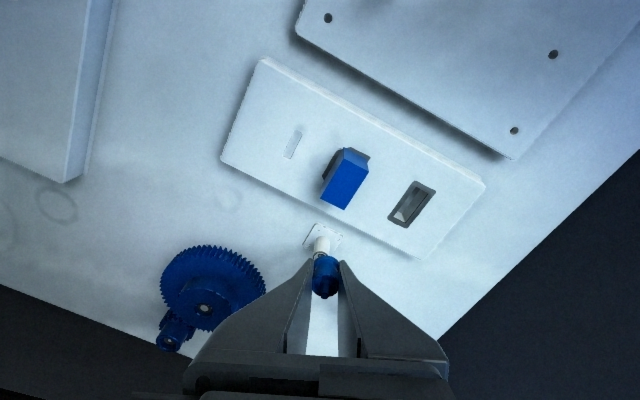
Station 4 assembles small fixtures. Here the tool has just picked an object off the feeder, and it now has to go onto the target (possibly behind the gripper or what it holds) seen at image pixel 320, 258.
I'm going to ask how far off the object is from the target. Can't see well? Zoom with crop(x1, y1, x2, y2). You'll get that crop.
crop(270, 240, 370, 340)
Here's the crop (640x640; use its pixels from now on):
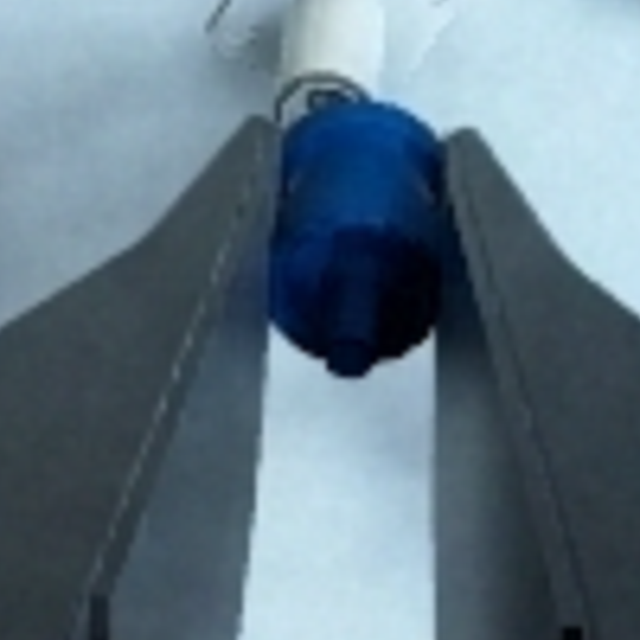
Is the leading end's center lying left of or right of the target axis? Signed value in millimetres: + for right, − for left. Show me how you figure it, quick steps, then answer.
Leading end at x=360, y=175, target at x=324, y=119
Gap along the axis ≈ 2.9 mm
Pushed straight on, it lands at x=362, y=152
Its miss has a component of 40.8 px right
Scale that way ≈ 12.42 px/mm
Offset = 40.8 / 12.42 = 3.3 mm
Answer: +3.3
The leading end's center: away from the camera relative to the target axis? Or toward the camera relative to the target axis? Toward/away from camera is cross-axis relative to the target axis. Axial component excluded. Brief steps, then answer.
Leading end at x=360, y=175, target at x=324, y=119
Gap along the axis ≈ 2.9 mm
Pushed straight on, it lands at x=362, y=152
Its miss has a component of 29.2 px away from the camera
Scale that way ≈ 10.03 px/mm
Offset = 29.2 / 10.03 = 2.9 mm
Answer: away
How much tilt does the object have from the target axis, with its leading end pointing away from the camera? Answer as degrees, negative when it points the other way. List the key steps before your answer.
If it were straight, the object would be seen about 39° from end-on
It's seen about 35° from end-on
Its tail end leans 39 - 35 = 4° toward the camera, so its leading end points away from the camera
Answer: +4
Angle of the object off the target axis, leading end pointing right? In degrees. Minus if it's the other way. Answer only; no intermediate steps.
0
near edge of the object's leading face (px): x=368, y=96
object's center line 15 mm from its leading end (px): x=353, y=295
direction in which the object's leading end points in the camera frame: [0.06, -0.38, 0.92]
